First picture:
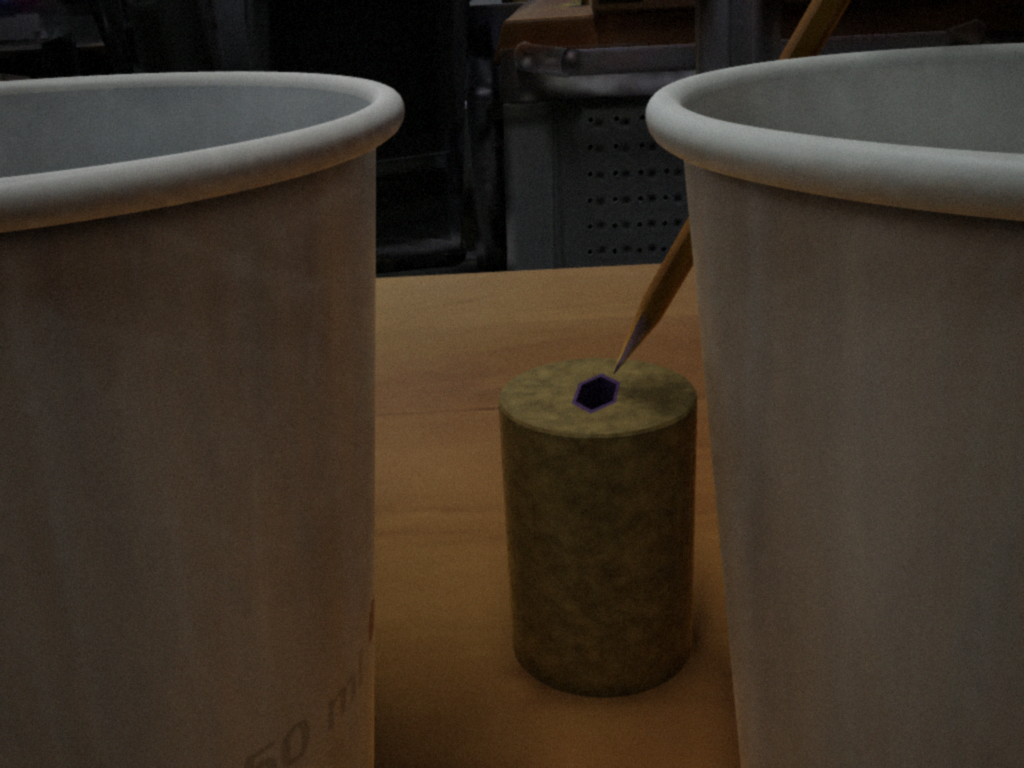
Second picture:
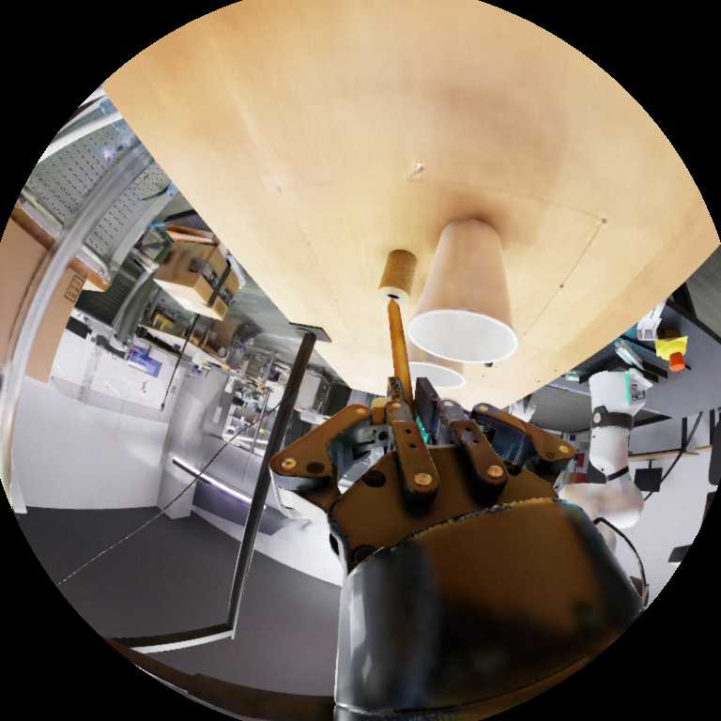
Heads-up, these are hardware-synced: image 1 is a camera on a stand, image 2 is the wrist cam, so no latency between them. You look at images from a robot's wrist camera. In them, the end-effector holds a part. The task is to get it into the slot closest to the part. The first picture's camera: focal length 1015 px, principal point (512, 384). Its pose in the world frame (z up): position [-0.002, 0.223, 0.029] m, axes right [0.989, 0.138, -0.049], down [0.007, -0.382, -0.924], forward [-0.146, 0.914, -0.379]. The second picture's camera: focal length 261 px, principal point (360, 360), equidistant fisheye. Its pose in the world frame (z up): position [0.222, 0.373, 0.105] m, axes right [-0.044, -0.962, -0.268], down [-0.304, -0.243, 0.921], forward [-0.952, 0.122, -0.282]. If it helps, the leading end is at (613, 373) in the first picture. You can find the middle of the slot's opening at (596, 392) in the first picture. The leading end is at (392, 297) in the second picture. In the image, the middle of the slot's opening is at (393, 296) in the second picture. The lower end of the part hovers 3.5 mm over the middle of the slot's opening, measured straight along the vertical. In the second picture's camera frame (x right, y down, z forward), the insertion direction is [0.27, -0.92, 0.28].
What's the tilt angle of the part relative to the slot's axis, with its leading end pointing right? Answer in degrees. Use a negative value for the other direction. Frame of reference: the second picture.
-12
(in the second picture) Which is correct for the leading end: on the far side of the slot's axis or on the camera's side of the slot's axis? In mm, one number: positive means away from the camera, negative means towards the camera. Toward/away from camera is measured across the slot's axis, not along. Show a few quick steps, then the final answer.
The second picture: leading end at (392, 297), slot at (393, 296)
The first picture: leading end at (613, 373), slot at (596, 392)
Let g be the gap along the axis, d the offset away from the second picture's camera, and s the offset to the right in the second picture
s ≈ -0.8 mm
In the second picture it looks 1.4 mm out along the axis: 0.85 g + 0.53 d = 1.4
In the first picture it looks 3.0 mm across the axis (right is positive): -0.99 d - 0.14 s = 3.0
Solving: g = 3.5 mm, d = -2.9 mm
=> -2.9
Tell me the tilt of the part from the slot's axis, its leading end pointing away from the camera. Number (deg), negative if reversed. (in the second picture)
+27
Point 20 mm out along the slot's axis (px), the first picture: (594, 284)
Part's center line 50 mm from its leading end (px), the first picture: (756, 128)
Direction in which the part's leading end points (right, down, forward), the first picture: [-0.35, 0.71, 0.62]
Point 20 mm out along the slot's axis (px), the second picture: (389, 312)
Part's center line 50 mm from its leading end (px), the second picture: (396, 328)
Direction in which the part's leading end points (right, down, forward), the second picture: [0.02, -0.73, 0.69]
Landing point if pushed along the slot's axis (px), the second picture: (392, 294)
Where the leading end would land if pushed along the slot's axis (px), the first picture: (614, 391)
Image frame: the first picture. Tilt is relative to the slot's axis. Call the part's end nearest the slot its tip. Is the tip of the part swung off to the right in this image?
No.
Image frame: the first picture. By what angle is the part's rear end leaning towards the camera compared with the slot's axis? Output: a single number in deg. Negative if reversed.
+17
